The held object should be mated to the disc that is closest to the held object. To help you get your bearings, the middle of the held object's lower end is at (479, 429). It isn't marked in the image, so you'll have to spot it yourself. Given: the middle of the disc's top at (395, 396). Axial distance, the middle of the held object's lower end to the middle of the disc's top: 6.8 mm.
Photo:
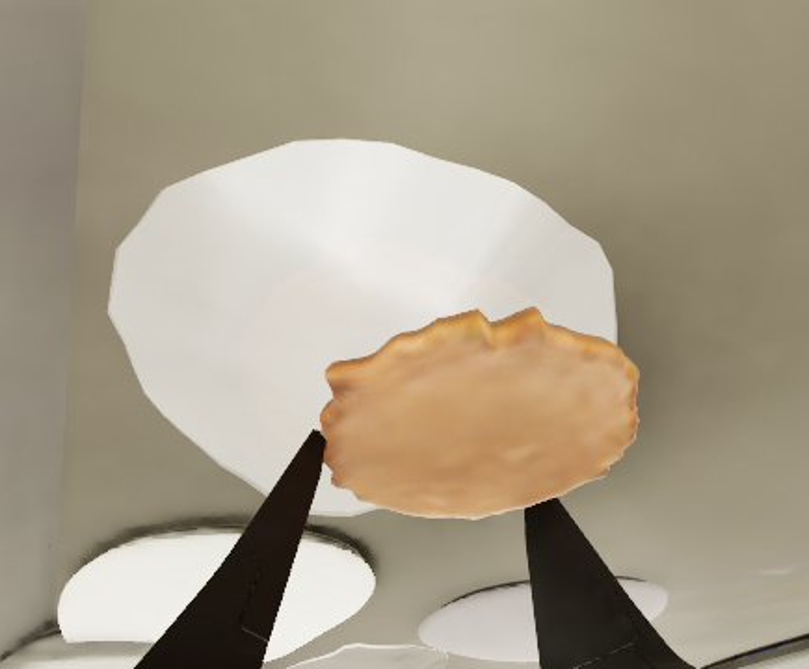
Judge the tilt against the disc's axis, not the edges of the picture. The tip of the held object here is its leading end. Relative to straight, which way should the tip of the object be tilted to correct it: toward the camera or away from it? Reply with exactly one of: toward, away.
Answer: away
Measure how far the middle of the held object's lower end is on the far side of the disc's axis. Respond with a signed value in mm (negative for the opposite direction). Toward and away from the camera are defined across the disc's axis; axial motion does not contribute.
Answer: +10
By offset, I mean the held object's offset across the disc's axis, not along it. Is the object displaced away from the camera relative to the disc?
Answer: Yes
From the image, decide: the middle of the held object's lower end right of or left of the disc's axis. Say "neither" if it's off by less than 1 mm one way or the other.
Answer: right
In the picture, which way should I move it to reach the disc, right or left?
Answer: left
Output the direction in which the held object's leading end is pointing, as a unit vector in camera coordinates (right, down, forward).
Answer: [-0.09, -0.66, 0.74]
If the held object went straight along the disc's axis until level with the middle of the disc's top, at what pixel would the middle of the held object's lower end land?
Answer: (476, 412)
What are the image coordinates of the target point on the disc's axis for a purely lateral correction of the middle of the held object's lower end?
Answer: (395, 414)
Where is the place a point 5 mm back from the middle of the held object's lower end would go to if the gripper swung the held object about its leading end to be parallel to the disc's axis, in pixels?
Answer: (482, 443)
